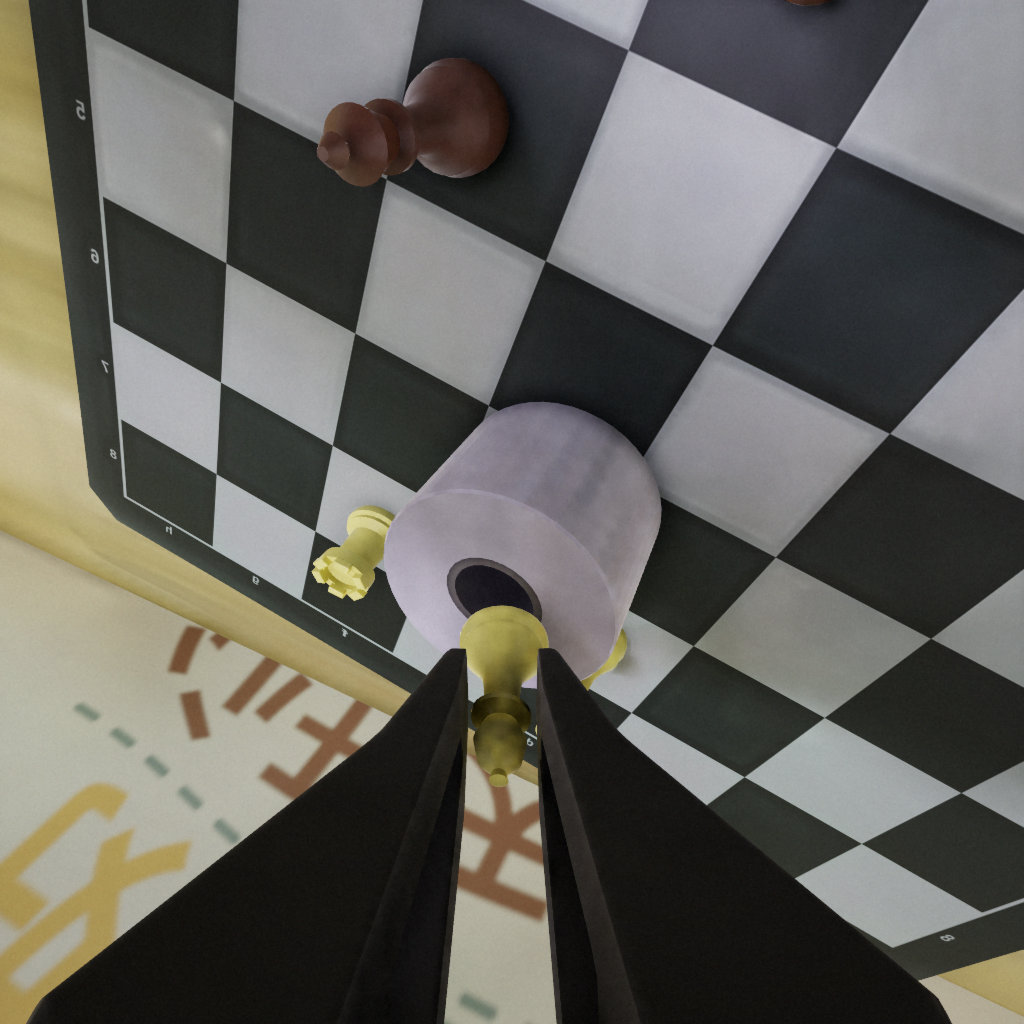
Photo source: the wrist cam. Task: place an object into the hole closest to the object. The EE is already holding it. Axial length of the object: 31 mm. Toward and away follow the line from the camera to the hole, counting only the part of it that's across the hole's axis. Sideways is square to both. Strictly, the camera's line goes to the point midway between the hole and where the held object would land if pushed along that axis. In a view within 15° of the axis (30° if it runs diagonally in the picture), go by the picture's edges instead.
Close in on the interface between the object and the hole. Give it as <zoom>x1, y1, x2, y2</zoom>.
<zoom>280, 470, 660, 850</zoom>
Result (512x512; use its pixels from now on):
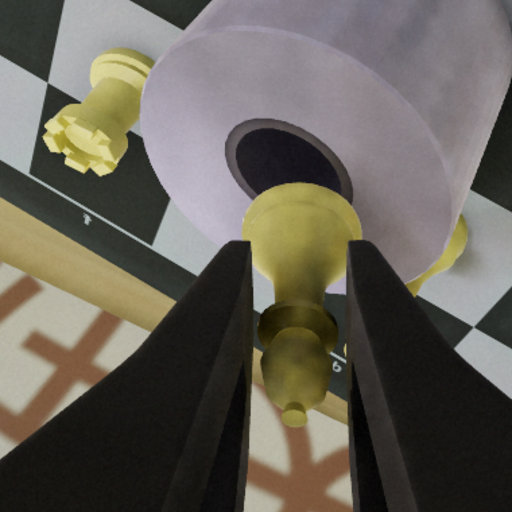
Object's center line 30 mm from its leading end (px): (301, 405)
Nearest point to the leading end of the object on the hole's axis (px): (261, 216)
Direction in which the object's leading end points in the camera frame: [-0.01, -0.50, 0.87]
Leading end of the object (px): (302, 227)
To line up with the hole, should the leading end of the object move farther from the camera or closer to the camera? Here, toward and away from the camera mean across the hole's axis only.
Farther
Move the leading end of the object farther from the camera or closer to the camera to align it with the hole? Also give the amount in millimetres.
Farther, 3 mm
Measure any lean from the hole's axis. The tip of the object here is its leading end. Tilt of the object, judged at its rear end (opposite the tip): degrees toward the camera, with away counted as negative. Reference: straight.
15°
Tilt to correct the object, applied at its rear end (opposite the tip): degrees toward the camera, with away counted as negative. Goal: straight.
-15°
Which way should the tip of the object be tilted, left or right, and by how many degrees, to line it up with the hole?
Right, 18 degrees
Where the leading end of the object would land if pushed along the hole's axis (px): (326, 183)
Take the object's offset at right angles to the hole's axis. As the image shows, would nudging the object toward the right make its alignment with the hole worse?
Yes
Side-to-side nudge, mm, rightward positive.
-6 mm
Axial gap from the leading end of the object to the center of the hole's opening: 9 mm
